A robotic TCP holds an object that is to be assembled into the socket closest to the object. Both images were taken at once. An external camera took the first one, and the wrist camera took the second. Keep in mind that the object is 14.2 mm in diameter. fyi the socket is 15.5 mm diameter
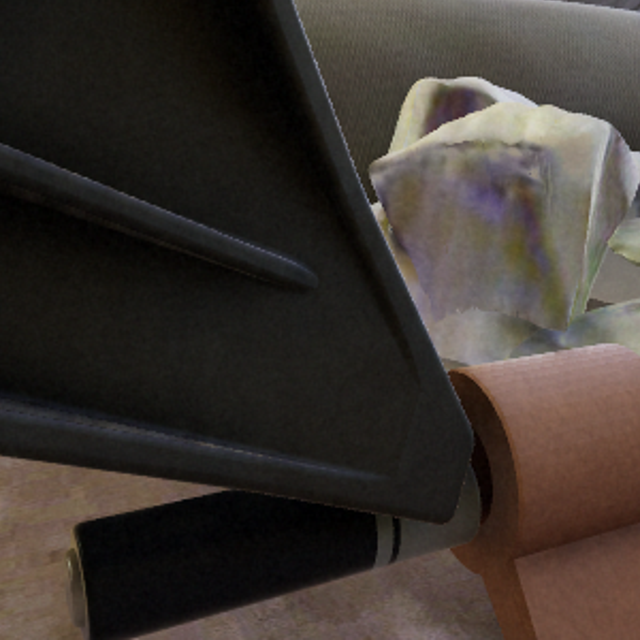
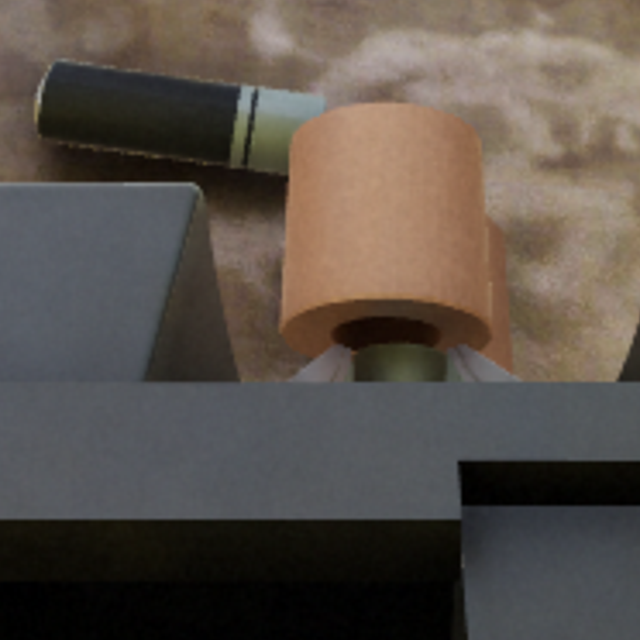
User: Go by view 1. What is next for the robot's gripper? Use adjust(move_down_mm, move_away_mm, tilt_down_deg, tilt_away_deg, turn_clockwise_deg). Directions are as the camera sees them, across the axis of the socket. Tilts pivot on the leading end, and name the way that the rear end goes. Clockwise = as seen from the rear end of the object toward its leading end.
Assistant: adjust(-2.3, 1.2, -1, 0, 0)
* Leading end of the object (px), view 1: (464,489)
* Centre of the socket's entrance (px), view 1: (465,472)
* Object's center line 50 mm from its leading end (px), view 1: (74,589)
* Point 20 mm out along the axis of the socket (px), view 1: (331,503)
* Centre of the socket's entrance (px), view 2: (386,336)
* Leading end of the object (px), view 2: (399,349)
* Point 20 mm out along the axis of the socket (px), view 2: (386,499)
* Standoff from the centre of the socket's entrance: 1 mm
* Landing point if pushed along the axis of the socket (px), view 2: (399,340)
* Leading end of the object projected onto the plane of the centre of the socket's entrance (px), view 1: (472,487)

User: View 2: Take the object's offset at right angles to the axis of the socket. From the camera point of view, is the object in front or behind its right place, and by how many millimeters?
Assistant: Behind, 2 mm

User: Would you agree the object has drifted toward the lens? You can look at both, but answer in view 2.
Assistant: No
